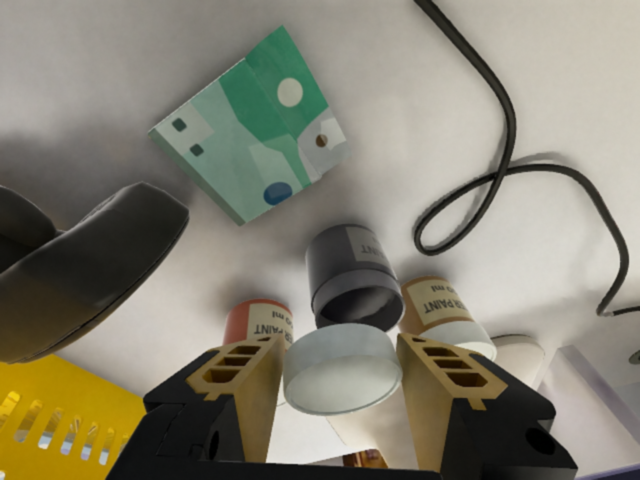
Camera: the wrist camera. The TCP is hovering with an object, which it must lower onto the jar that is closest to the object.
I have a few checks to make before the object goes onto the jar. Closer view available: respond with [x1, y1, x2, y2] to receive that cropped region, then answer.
[230, 230, 450, 450]
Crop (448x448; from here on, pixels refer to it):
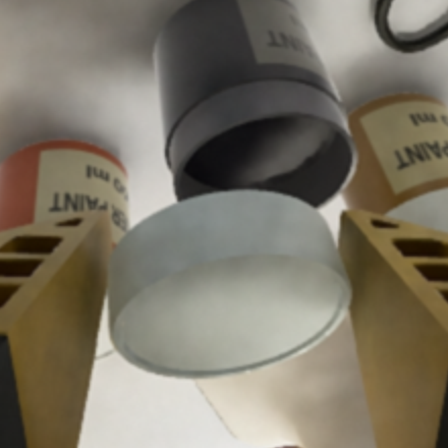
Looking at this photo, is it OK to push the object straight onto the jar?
No. Move the object 15.6 mm right and 3.7 mm to the near side. Then guide it straight on.
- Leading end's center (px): x=220, y=260
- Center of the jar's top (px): x=265, y=177
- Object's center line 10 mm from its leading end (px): x=228, y=300
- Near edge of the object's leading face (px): x=201, y=192
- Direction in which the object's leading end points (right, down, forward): [-0.12, -0.59, 0.80]
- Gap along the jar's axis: 17.7 mm
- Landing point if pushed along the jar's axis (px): x=209, y=197
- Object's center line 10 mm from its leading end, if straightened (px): x=228, y=301
